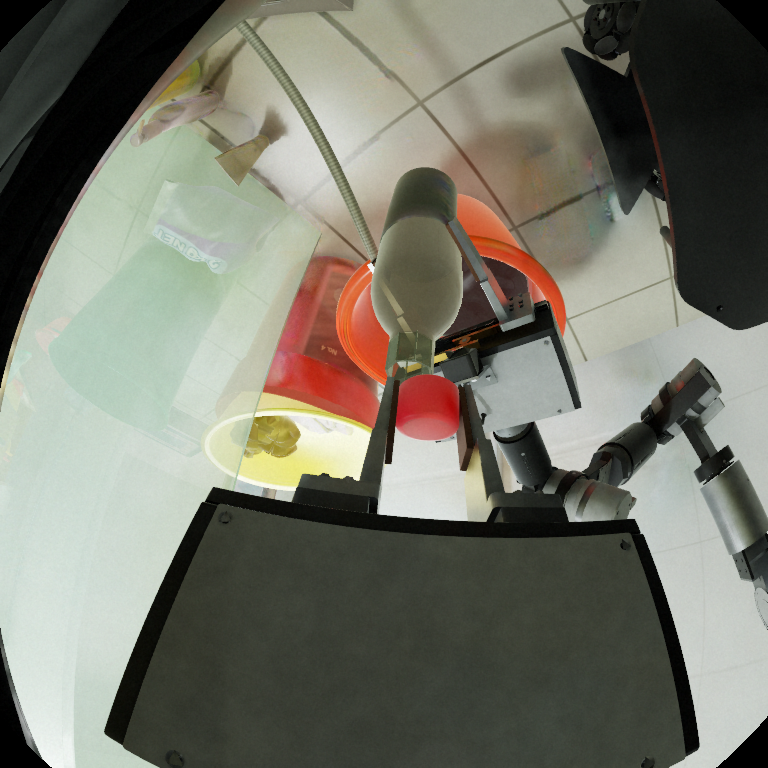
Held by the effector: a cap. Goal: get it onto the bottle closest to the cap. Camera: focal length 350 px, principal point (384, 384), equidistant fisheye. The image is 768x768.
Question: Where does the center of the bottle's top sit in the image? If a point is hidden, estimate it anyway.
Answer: (409, 374)

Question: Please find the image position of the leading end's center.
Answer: (428, 389)

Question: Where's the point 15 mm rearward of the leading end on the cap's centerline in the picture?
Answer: (427, 415)

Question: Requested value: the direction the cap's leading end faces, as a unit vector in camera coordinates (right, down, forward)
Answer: [0.11, -0.83, 0.55]

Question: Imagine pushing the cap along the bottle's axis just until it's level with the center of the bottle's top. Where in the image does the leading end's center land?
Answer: (429, 377)

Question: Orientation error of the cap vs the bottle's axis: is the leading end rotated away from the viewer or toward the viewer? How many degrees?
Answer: 1° toward

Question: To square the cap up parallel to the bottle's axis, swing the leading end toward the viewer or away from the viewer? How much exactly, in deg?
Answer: 1° away

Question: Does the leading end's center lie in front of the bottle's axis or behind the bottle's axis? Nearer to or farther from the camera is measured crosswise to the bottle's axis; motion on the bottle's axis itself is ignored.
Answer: behind

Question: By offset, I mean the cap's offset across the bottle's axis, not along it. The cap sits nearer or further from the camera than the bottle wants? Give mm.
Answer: Further, 2.0 mm.
